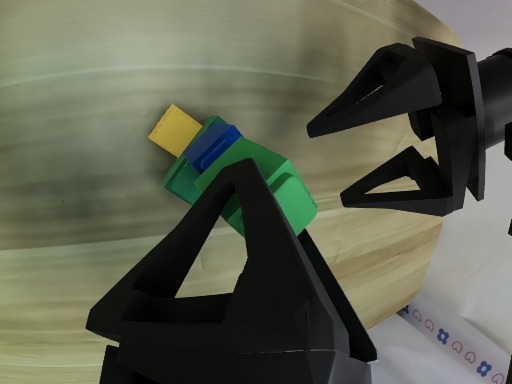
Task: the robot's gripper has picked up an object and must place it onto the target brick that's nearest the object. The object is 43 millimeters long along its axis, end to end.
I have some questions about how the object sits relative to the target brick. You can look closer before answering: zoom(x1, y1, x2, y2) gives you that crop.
zoom(170, 90, 300, 220)
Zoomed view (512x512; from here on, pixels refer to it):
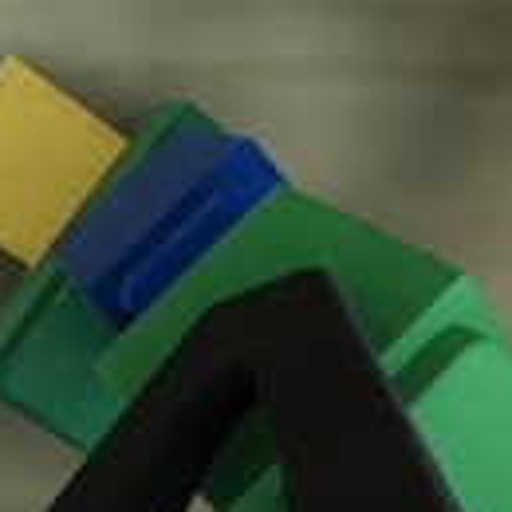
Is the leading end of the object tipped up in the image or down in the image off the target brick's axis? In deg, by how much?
up, 7.1 degrees
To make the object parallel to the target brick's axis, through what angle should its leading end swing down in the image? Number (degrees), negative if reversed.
7.1
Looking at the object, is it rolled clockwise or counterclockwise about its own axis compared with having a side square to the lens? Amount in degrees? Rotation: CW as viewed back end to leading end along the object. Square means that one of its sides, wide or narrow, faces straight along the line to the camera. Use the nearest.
clockwise, 7.5 degrees
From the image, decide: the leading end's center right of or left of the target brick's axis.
left
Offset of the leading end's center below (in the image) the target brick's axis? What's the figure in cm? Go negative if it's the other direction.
0.40
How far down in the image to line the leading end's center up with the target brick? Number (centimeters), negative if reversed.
-0.40
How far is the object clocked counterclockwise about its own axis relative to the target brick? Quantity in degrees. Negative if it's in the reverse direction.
0.2
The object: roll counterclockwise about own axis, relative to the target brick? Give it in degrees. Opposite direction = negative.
0.2
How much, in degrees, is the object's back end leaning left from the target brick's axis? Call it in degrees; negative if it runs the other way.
-6.6
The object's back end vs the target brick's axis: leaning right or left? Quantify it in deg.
right, 6.6 degrees
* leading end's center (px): [257, 350]
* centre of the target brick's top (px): [249, 299]
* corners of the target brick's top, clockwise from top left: [116, 299], [260, 164], [371, 300], [240, 428]
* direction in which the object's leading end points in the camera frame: [-0.50, -0.40, 0.77]
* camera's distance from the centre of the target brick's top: 14.1 cm
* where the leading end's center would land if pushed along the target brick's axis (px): [230, 329]
